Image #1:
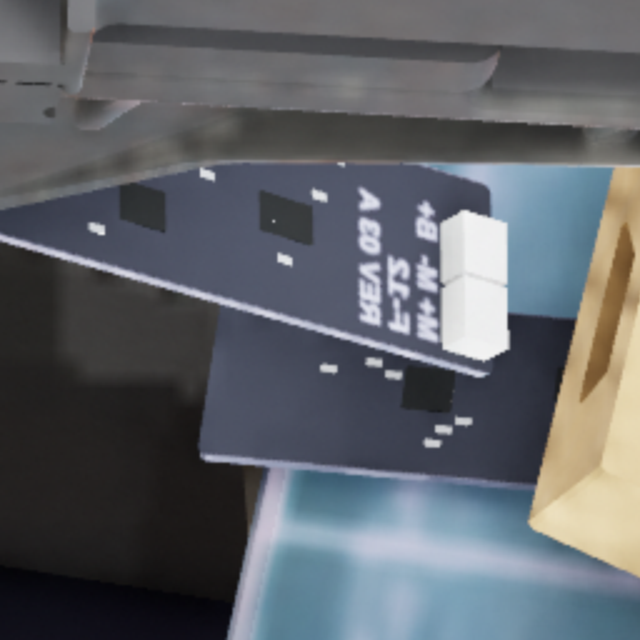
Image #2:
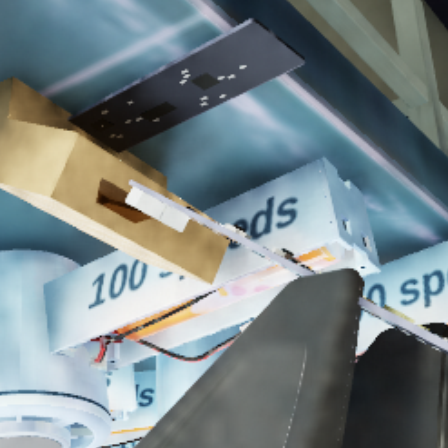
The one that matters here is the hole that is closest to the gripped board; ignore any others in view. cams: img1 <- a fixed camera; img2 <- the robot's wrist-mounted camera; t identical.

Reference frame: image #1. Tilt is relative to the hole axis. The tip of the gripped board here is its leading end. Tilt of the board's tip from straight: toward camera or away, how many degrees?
Away, 17°

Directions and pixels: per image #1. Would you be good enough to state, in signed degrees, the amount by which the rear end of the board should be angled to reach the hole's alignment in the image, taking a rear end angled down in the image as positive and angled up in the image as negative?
-7°

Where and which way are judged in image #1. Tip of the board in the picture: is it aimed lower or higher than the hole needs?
higher

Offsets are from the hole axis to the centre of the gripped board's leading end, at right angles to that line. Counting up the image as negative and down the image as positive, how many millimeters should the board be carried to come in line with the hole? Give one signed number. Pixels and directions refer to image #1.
-2.0 mm

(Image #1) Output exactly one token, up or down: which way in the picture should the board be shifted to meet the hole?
up

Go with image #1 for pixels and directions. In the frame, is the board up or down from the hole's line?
It's down from the line in the frame.
